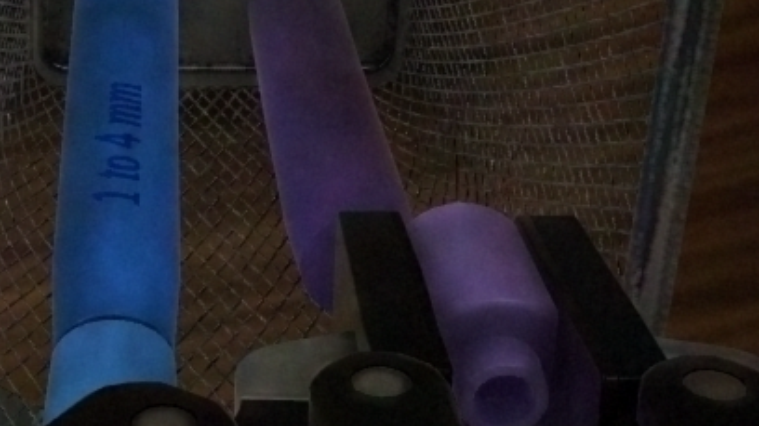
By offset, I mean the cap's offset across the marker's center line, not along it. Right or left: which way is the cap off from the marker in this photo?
It's off to the right.

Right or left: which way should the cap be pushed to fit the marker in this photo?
It should be pushed to the left.

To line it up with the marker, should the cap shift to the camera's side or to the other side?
the other side

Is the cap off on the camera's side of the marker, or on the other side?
the camera's side

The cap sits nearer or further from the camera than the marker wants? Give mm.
Nearer, 9.2 mm.
